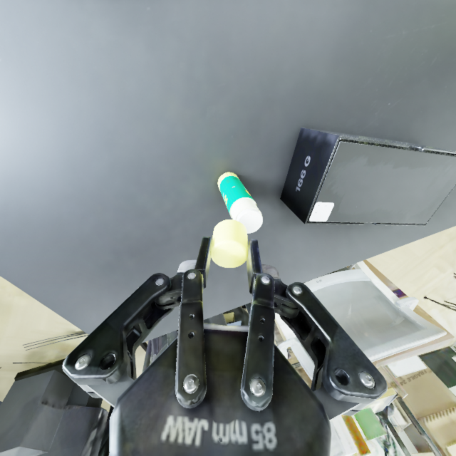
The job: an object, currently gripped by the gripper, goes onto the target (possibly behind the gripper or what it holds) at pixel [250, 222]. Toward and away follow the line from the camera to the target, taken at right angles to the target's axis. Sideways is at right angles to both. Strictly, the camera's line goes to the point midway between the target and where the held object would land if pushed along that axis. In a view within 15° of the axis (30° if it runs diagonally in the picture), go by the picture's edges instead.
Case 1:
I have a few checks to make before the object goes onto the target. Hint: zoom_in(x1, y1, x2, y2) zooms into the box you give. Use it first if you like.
zoom_in(180, 160, 310, 290)
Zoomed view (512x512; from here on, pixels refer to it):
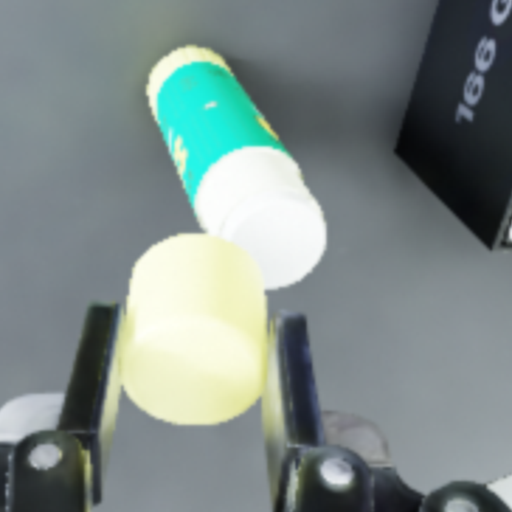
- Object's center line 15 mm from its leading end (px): [195, 330]
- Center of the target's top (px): [276, 246]
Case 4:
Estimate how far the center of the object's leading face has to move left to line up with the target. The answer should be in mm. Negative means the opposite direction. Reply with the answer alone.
-20.9
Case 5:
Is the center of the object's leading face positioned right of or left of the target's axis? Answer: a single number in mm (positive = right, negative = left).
-20.9
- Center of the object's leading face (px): [197, 288]
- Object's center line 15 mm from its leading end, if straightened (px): [211, 326]
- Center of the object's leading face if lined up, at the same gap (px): [283, 258]
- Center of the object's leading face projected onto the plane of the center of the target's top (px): [193, 276]
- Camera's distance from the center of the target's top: 18.7 cm
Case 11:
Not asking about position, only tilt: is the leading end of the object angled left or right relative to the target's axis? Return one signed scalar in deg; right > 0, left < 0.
14
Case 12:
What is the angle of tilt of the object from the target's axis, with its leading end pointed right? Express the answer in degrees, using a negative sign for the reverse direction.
14
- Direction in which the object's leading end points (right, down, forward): [0.04, -0.60, 0.80]
